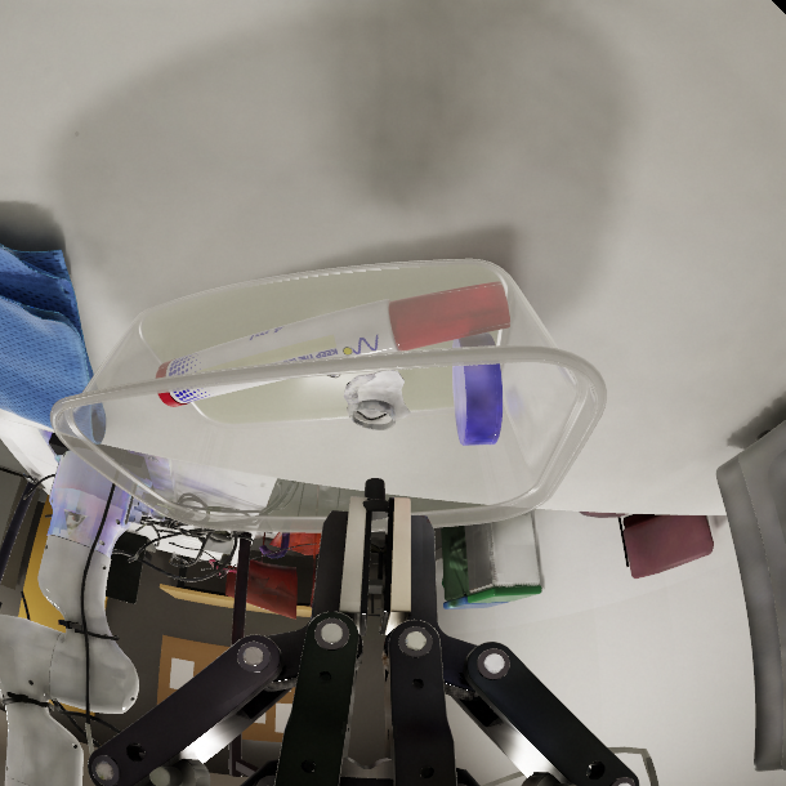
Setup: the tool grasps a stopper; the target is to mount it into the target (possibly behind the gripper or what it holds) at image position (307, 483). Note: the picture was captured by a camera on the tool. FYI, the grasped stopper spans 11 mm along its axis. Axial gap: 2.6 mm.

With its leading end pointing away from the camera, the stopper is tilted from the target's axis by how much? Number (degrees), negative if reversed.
0
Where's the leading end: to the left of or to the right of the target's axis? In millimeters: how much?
21.1 mm right
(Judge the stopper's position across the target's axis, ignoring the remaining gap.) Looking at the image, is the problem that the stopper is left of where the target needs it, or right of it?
It's right of it.
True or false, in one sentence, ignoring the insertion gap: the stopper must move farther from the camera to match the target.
True, it must move farther from the camera.
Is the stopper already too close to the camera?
Yes
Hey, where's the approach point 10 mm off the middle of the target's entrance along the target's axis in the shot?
[304, 512]
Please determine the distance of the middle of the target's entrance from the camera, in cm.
13.0 cm
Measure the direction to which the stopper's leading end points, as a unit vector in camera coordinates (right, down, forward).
[0.00, -0.83, 0.56]
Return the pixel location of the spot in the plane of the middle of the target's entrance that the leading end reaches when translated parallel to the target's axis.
[374, 473]
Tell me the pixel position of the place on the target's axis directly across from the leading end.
[306, 491]
